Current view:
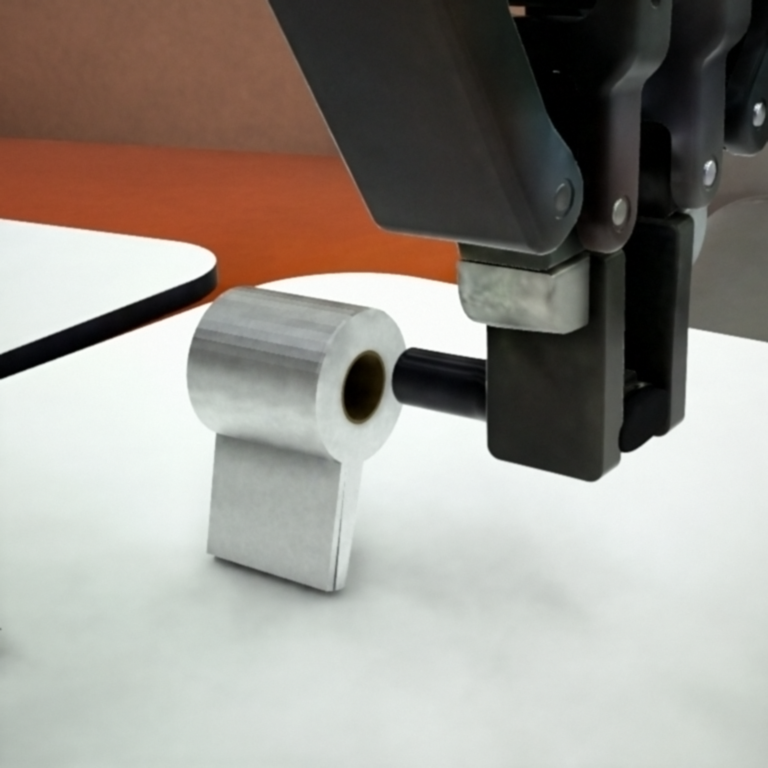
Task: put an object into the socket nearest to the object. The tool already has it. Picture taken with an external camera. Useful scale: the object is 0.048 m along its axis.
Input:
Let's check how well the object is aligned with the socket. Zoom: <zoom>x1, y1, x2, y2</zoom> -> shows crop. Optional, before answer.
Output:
<zoom>270, 230, 520, 480</zoom>
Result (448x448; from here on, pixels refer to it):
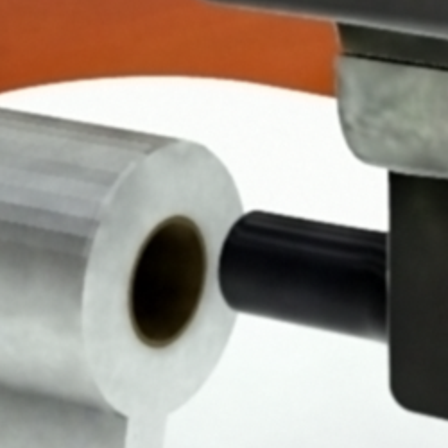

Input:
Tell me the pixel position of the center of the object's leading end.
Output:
[246, 260]

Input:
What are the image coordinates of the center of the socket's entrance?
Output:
[168, 281]

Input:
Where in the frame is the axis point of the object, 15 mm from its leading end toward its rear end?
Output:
[371, 285]

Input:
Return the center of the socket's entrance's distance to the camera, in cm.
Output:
26.5 cm

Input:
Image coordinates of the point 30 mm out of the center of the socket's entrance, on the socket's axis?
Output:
[414, 334]

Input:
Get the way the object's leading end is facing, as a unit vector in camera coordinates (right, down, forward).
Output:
[-0.81, -0.16, 0.56]

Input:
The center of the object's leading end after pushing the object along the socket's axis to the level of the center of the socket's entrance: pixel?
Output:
[156, 242]

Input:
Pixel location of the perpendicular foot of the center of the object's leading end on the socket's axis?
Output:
[257, 300]

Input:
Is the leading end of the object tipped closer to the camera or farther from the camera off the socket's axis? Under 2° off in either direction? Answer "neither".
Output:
neither

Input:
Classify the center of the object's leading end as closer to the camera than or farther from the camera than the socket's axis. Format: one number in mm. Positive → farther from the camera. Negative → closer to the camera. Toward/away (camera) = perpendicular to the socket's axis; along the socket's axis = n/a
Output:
-3.7
